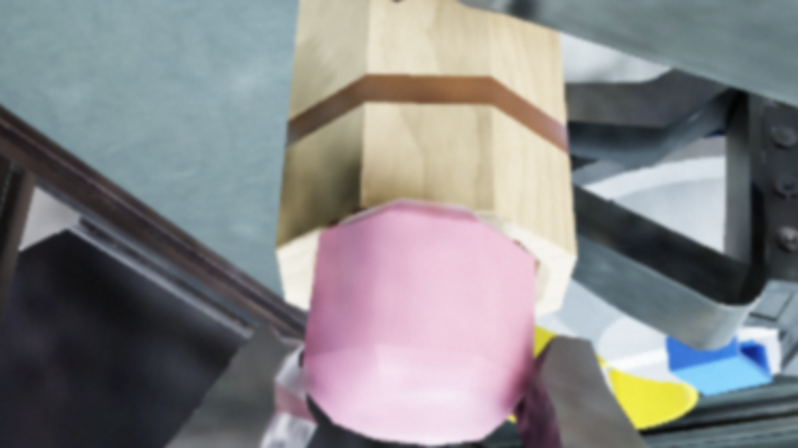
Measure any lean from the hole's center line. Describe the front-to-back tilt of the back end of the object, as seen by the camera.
Leaning away from the camera
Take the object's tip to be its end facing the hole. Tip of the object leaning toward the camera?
Yes
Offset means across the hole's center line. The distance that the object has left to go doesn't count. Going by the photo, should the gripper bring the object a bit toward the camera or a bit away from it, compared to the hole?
A bit away from the camera, 18.4 mm.
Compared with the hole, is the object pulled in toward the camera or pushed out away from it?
Pulled in
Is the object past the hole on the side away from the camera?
No
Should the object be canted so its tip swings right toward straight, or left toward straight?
Left
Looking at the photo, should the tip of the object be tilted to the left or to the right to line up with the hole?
To the left.
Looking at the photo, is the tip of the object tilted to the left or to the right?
To the right.
